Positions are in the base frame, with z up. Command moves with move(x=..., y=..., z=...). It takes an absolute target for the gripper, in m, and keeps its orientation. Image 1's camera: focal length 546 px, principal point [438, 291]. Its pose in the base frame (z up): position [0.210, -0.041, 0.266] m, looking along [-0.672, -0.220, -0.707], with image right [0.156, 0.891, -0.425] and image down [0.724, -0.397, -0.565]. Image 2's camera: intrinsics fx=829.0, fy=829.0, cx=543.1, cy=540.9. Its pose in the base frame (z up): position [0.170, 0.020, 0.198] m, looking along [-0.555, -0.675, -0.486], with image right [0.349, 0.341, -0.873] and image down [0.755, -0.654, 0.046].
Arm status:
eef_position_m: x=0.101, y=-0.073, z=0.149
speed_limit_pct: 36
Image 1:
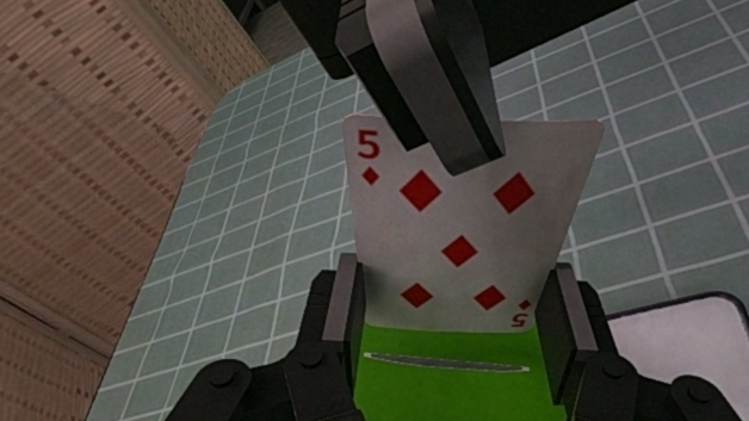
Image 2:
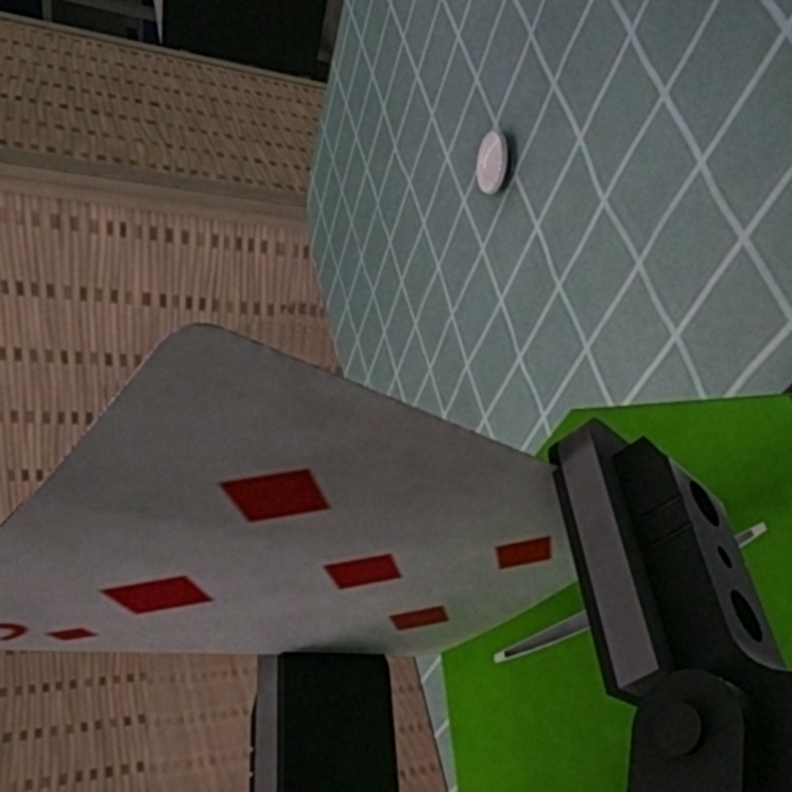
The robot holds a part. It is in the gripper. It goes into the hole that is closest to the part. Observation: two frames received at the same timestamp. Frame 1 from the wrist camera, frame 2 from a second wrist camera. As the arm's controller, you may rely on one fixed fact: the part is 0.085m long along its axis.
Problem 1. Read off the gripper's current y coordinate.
-0.073

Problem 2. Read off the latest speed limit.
36%

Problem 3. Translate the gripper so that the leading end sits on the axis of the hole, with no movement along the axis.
move(x=0.096, y=-0.069, z=0.146)
